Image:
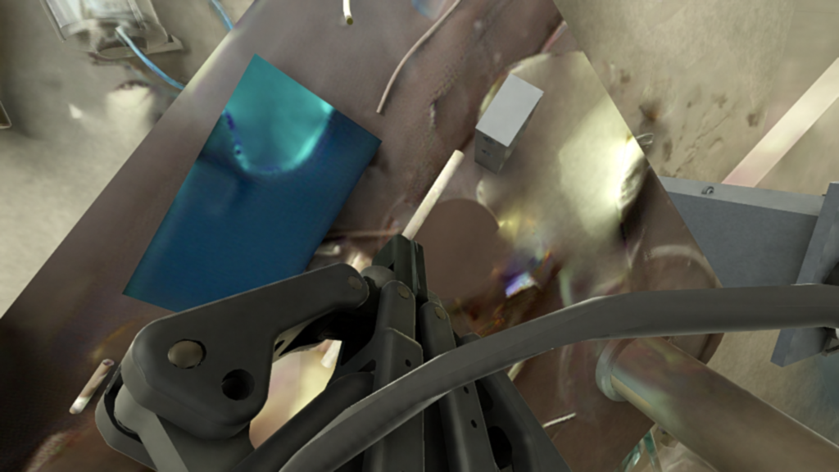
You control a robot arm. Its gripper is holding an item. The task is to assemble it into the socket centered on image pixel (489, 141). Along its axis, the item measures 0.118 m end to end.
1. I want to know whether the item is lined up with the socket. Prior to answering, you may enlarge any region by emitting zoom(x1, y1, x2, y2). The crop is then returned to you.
zoom(410, 90, 540, 220)
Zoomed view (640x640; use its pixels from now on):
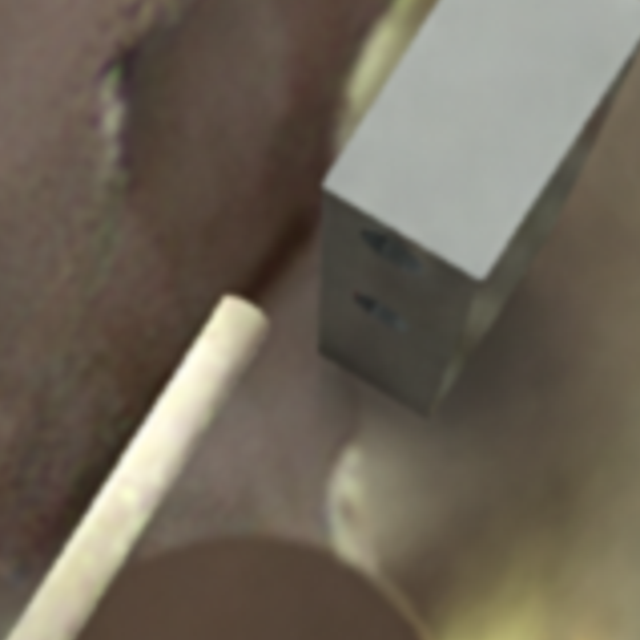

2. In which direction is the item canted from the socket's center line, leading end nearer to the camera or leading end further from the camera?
Further

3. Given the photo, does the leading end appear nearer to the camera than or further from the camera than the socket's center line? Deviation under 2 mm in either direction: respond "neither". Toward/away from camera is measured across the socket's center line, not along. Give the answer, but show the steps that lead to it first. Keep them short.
Leading end at [247, 313], socket at [392, 251]
Gap along the axis ≈ 14.0 mm
Pushed straight in, it lands at [326, 190]
Its miss has a component of 15.1 px nearer to the camera
Scale that way ≈ 2.79 px/mm
Offset = 15.1 / 2.79 = 5.4 mm
=> Nearer

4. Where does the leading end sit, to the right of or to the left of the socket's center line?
Left
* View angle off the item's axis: 71°
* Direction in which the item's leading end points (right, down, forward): [0.53, -0.84, 0.07]
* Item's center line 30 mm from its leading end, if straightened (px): [82, 571]
